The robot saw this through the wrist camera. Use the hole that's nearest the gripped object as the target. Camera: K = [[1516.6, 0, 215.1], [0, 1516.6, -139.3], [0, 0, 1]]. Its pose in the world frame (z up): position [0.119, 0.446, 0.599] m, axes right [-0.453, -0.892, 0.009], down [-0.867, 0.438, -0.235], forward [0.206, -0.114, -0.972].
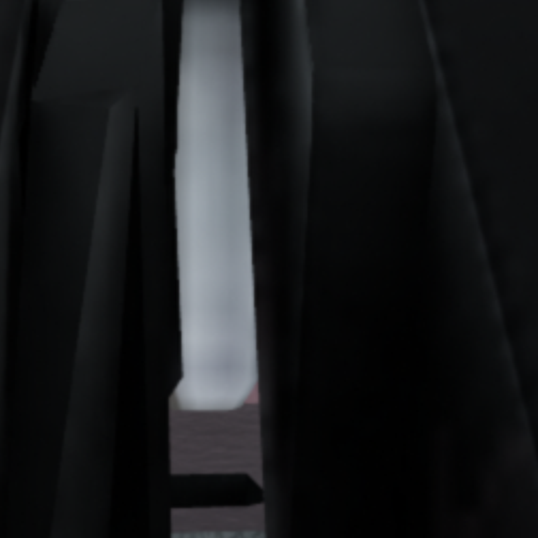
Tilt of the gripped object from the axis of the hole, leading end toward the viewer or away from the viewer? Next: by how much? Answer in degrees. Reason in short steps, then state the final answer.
If it were straight, the gripped object would be seen about 68° from end-on
It's seen about 50° from end-on
Its rear end leans 68 - 50 = 18° toward the viewer, so its leading end points away from the viewer
Final answer: 18° away
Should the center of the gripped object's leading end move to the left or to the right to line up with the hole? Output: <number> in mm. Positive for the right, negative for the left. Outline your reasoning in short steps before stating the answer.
Leading end at (201, 393), hole at (192, 490)
Gap along the axis ≈ 6.4 mm
Pushed straight in, it lands at (202, 488)
Its miss has a component of 10.2 px to the right
Scale that way ≈ 15.23 px/mm
Offset = 10.2 / 15.23 = 0.7 mm
Final answer: -0.7
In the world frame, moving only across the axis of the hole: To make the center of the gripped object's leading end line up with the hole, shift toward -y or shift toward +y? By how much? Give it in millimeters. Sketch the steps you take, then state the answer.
Move to the right ≈ -0.7 mm, along [-0.44, -0.90, -0.01]
Move away from the viewer ≈ -0.2 mm, along [0.26, -0.12, -0.96]
y: -0.7 × -0.9 + -0.2 × -0.12 = 0.7 mm
Final answer: 0.7 mm +y
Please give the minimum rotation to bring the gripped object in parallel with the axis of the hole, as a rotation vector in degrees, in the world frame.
[7, 16, 1]
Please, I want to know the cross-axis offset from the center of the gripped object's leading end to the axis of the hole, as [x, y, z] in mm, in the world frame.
[0.2, 0.6, 0.2]
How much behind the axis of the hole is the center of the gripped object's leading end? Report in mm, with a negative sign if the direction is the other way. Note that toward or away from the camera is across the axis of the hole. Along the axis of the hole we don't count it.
0.2
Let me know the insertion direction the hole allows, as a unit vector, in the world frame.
[-0.86, 0.42, -0.29]
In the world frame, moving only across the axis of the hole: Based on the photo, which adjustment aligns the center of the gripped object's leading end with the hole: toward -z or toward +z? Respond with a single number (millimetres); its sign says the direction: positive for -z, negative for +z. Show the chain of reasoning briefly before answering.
Move to the right ≈ -0.7 mm, along [-0.44, -0.90, -0.01]
Move away from the viewer ≈ -0.2 mm, along [0.26, -0.12, -0.96]
z: -0.7 × -0.01 + -0.2 × -0.96 = 0.2 mm
Final answer: -0.2
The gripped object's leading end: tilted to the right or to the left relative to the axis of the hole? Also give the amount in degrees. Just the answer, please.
1° left
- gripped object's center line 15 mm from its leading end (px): (202, 196)
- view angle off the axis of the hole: 64°
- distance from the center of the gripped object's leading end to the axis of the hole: 0.7 mm
